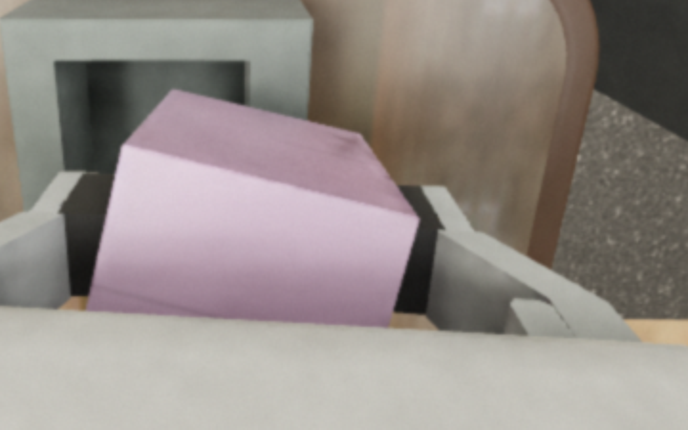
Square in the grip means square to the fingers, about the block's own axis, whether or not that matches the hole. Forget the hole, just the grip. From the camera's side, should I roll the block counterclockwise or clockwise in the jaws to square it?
counterclockwise
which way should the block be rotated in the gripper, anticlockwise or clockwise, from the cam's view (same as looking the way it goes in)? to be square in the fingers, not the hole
anticlockwise
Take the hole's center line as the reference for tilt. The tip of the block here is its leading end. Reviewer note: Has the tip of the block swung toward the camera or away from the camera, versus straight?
The tip has swung 11° away from the camera.
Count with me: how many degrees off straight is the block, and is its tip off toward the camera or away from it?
11 degrees, away from the camera.
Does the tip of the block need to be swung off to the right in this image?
No.
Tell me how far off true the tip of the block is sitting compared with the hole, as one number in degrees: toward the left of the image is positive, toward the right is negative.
-5°
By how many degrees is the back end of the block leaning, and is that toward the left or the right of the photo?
5°, toward the left.
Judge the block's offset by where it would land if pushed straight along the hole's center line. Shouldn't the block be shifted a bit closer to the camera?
Yes
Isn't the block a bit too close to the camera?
No
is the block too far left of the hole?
no
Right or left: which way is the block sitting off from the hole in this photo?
right
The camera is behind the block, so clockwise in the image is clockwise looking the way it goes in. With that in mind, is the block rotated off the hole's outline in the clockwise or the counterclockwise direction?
It's rotated off in the clockwise direction.
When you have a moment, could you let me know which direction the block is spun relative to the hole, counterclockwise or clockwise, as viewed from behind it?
Clockwise
